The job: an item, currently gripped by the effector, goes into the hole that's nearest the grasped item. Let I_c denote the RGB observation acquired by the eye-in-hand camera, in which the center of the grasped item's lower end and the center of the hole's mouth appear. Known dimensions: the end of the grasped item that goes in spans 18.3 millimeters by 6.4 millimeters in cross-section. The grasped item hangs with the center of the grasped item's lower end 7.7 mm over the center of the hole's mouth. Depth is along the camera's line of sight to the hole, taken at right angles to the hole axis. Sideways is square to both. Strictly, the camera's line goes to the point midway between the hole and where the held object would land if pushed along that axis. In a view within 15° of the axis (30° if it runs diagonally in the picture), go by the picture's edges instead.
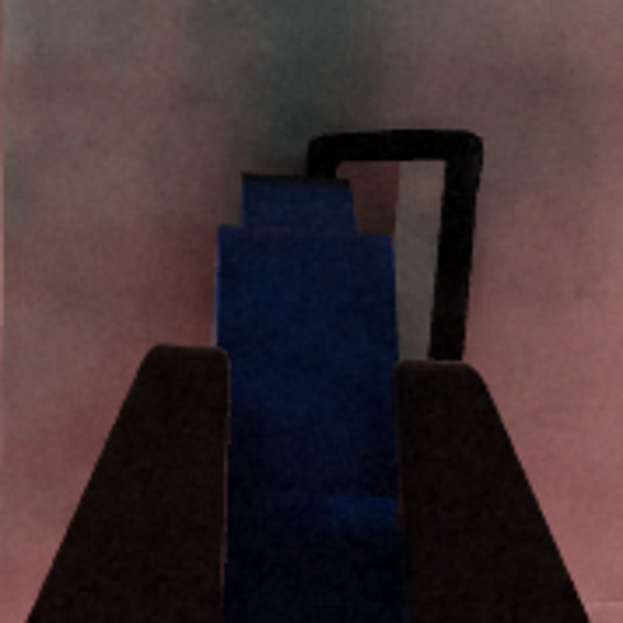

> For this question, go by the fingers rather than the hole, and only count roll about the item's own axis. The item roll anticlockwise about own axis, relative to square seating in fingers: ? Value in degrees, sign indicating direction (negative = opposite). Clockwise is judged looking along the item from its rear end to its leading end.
1
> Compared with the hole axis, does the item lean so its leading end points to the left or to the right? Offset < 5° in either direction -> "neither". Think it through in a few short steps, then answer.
Leading end at (285, 314)
20 mm back along its center line: (297, 499)
If it were straight, that would be at (364, 492)
The difference has a component of 63.5 px to the left
At about 19.82 px/mm, that's 63.5 / 19.82 = 3.2 mm
Its rear end leans asin(3.2 / 20) = 9° that way, so its leading end points to the right
Answer: Right
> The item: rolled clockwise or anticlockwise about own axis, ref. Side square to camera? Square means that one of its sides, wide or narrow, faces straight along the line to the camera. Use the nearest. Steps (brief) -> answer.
Across its leading end, its midline runs from (232, 311) to (338, 317)
Square to the camera, that would run from (232, 317) to (338, 311)
So it's rolled about 7° clockwise
Answer: Clockwise
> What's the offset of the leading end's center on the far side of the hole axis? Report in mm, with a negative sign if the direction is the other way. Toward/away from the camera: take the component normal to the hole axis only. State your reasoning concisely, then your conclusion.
Leading end at (285, 314), hole at (382, 298)
Gap along the axis ≈ 7.7 mm
Pushed straight in, it lands at (261, 261)
Its miss has a component of 88.2 px nearer to the camera
Scale that way ≈ 13.61 px/mm
Offset = 88.2 / 13.61 = 6.5 mm
Answer: -6.5
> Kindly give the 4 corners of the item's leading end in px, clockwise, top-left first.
(242, 172), (350, 178), (326, 448), (223, 443)
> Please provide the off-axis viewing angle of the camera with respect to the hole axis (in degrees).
30
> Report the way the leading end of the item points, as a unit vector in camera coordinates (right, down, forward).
[0.00, -0.34, 0.94]
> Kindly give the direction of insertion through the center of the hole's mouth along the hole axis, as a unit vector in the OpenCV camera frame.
[-0.17, -0.32, 0.93]
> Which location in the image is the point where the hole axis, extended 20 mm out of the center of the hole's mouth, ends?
(471, 456)
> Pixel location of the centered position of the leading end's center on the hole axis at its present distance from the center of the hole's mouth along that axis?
(413, 353)
